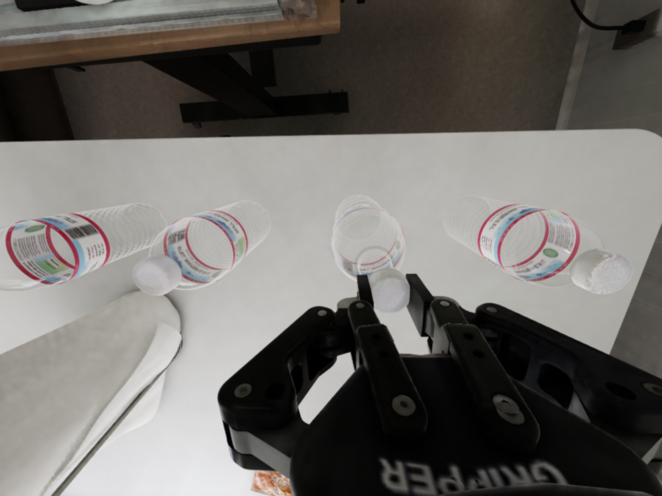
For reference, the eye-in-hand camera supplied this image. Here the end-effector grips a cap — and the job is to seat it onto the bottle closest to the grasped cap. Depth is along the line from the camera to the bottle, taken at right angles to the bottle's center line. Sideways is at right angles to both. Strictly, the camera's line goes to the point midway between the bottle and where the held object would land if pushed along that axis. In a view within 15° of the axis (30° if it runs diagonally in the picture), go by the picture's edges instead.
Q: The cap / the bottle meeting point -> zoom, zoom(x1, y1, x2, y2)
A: zoom(350, 240, 450, 340)
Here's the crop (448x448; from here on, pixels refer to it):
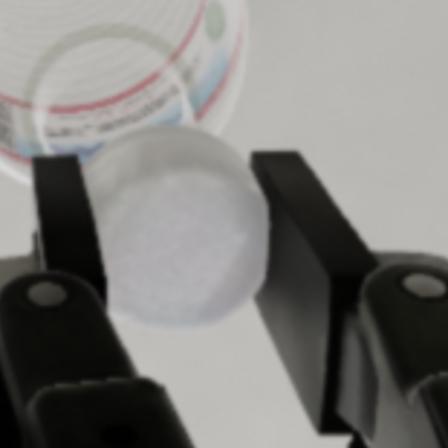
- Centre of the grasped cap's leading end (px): (162, 212)
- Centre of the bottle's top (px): (119, 136)
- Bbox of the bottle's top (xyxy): [43, 65, 196, 206]
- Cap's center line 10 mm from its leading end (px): (174, 243)
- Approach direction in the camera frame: [0.04, -0.31, 0.95]
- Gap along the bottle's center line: 1.7 mm
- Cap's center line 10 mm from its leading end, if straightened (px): (175, 245)

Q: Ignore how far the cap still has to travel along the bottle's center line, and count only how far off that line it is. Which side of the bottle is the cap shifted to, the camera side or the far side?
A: The far side, 13.0 mm.

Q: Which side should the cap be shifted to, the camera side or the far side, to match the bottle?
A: The camera side, 13.0 mm.
